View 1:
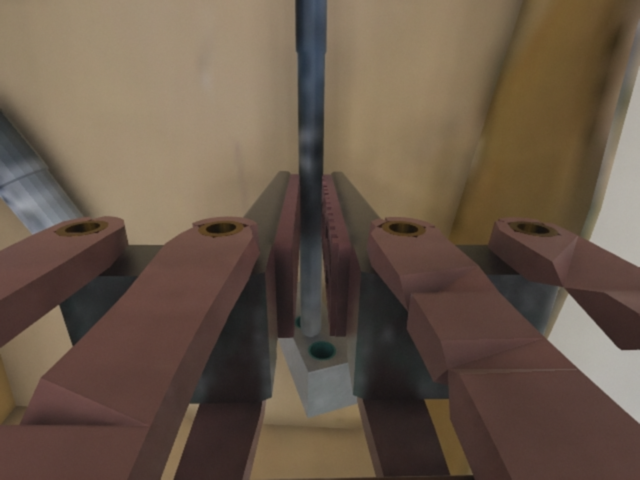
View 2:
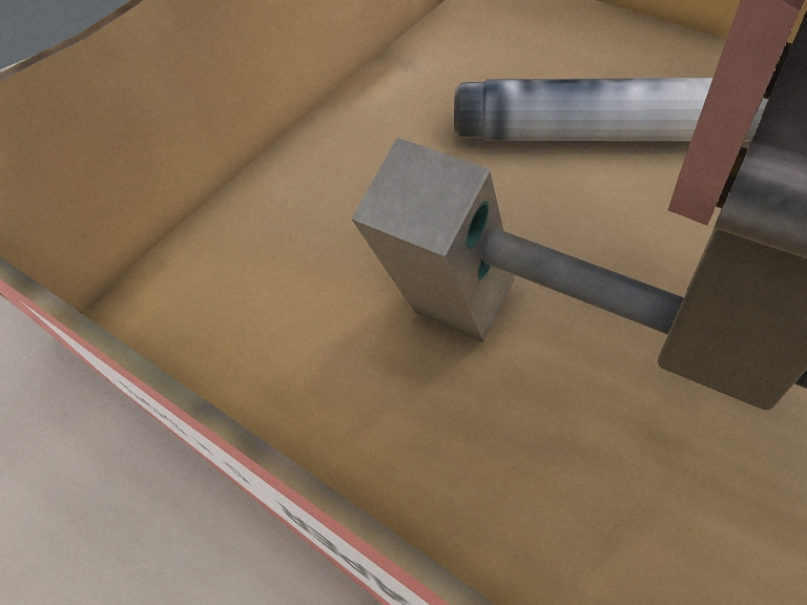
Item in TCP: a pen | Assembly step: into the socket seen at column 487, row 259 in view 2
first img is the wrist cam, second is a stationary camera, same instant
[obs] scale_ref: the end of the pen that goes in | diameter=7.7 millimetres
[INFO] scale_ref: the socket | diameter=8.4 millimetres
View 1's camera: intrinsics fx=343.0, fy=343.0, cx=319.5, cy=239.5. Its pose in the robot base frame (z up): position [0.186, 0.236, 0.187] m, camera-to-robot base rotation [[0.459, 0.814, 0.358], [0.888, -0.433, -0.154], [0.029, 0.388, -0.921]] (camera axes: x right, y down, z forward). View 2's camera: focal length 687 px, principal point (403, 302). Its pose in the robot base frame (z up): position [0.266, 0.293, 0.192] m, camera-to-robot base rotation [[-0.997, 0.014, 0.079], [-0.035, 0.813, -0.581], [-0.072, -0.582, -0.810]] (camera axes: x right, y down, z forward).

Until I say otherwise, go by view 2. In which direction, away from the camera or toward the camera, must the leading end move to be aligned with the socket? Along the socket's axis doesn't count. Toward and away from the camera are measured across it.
Away
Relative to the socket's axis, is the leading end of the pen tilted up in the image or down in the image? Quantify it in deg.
0 deg
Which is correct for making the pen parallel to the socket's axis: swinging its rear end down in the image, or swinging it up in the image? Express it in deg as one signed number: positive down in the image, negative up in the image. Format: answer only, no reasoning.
0
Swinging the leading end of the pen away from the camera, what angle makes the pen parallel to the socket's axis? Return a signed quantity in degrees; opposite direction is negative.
+1
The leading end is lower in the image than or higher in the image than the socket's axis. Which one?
Higher
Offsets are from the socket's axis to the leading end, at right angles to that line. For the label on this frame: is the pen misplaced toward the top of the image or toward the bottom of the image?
Top
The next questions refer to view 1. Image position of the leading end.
(310, 331)
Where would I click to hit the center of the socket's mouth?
(306, 321)
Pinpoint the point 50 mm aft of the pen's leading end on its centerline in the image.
(310, 205)
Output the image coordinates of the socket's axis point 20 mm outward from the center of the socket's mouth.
(307, 277)
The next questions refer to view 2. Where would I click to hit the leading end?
(487, 244)
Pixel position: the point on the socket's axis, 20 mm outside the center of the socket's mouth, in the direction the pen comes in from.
(573, 293)
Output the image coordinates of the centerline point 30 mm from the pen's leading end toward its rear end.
(625, 297)
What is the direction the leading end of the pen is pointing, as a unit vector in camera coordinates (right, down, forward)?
[-0.86, -0.37, 0.34]
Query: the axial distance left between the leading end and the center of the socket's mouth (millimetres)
0.5 mm
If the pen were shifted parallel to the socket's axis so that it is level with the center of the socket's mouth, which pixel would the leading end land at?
(485, 244)
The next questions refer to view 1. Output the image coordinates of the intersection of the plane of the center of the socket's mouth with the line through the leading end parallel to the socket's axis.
(310, 332)
